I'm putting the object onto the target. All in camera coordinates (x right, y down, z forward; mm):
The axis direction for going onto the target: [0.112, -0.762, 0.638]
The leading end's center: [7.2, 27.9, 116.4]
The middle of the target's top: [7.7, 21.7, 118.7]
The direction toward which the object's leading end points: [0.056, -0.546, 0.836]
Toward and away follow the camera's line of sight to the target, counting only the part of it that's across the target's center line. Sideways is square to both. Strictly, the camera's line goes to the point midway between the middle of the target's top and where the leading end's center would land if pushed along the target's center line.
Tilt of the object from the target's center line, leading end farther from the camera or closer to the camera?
farther

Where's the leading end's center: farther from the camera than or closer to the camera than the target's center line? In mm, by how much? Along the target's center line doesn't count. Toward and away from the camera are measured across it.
2.2 mm farther

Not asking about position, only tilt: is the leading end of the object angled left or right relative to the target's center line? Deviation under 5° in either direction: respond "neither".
neither
